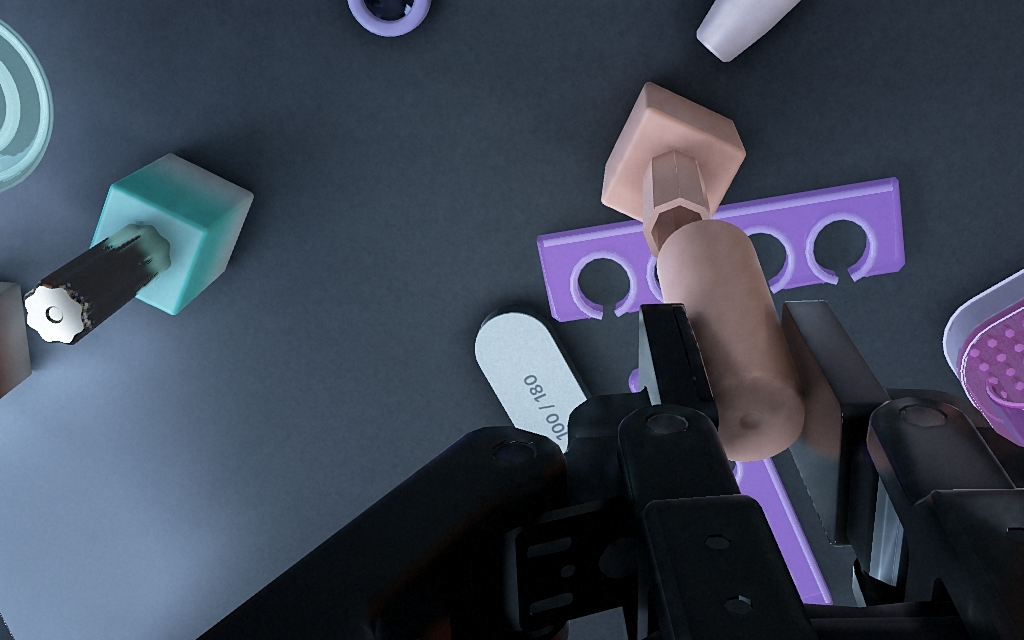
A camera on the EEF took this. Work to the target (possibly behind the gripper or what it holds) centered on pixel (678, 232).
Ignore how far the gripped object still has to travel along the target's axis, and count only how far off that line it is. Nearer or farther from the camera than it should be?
farther

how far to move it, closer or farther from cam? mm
closer, 2.6 mm

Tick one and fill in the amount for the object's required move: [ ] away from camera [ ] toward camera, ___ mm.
Toward camera, 2.6 mm

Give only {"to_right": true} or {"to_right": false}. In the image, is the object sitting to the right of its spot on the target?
{"to_right": true}

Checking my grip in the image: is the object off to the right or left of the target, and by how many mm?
Right, 4.1 mm

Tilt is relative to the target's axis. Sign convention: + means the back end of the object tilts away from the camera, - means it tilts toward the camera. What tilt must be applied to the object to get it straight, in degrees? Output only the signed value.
-11.8

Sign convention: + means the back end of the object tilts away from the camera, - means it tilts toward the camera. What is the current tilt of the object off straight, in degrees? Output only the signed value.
+11.8

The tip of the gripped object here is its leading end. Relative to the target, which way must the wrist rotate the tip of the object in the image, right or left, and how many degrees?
Right, 3.3 degrees

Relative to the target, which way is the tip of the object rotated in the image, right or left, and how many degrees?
Left, 3.3 degrees

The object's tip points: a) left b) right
a
